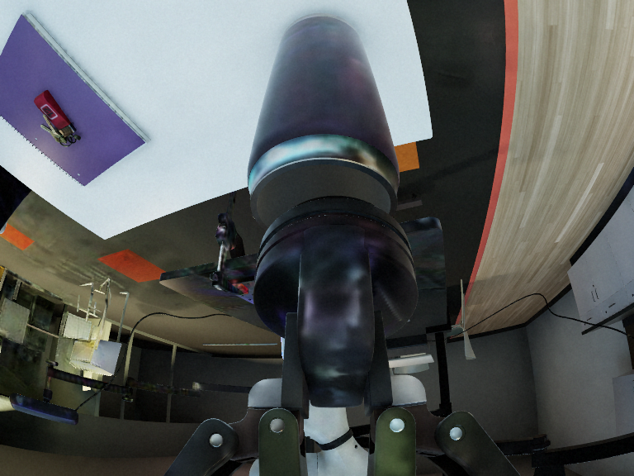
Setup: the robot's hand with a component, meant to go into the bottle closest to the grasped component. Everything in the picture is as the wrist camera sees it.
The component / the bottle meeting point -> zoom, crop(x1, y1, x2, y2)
crop(160, 110, 500, 450)
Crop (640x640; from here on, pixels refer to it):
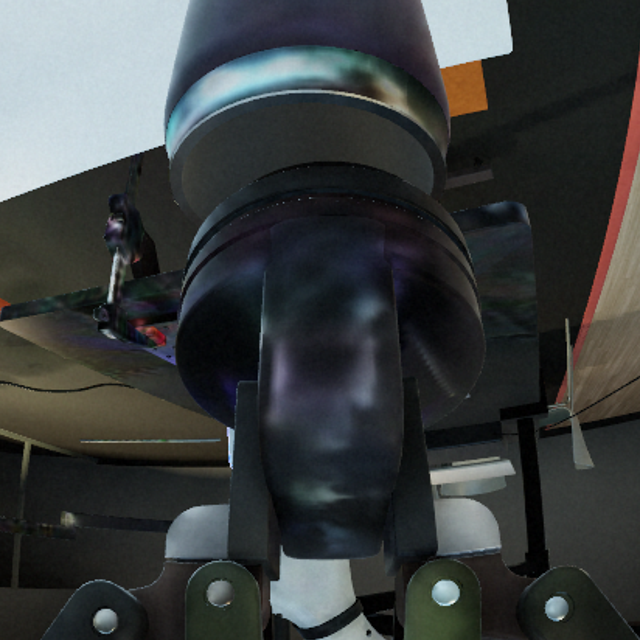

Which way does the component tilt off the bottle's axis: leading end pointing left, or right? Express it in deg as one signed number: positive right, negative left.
1

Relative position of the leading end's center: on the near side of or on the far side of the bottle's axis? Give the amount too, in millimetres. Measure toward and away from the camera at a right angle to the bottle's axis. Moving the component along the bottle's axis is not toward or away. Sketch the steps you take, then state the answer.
Leading end at [328, 267], bottle at [307, 191]
Gap along the axis ≈ 17.3 mm
Pushed straight in, it lands at [326, 215]
Its miss has a component of 25.1 px to the far side
Scale that way ≈ 1.95 px/mm
Offset = 25.1 / 1.95 = 12.9 mm
Final answer: Far side, 12.9 mm

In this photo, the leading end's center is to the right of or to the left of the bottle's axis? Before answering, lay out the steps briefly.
Leading end at [328, 267], bottle at [307, 191]
Gap along the axis ≈ 17.3 mm
Pushed straight in, it lands at [326, 215]
Its miss has a component of 18.2 px right
Scale that way ≈ 3.48 px/mm
Offset = 18.2 / 3.48 = 5.2 mm
Final answer: Right

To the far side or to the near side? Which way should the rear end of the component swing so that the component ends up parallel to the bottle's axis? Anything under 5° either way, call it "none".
Far side

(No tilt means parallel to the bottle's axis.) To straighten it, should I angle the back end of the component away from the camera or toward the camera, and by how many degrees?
Away from the camera, 21 degrees

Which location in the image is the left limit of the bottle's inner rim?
[184, 195]

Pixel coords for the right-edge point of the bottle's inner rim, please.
[432, 188]

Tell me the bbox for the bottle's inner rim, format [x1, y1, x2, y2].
[182, 102, 434, 252]

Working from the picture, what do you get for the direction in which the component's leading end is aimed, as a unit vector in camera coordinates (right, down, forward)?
[0.03, -0.63, 0.78]

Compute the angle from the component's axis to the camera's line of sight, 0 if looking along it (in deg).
42°

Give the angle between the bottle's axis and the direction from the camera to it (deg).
55°

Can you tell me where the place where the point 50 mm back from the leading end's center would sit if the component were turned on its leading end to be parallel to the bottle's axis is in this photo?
[333, 446]

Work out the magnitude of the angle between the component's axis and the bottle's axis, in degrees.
21°
